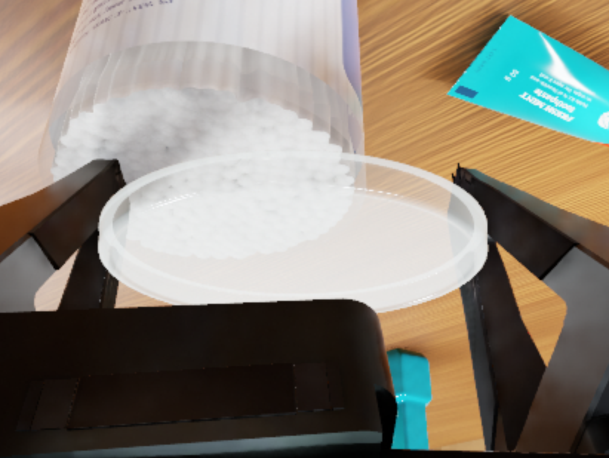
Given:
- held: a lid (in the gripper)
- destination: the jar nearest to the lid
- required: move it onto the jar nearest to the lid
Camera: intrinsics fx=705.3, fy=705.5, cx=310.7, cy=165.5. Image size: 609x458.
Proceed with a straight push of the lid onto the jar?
No. Swing the lid's rear end 8° nearer to the camera, pivoting on its leading end. Move the lid 20.5 mm to the left and 8.1 mm further from the camera. Then slide it straight on.
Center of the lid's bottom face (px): (294, 240)
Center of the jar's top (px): (205, 189)
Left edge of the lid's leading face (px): (101, 233)
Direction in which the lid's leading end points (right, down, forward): [0.00, -0.89, 0.46]
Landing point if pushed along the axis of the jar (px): (295, 175)
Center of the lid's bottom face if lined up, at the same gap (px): (198, 252)
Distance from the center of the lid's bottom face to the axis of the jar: 22.0 mm
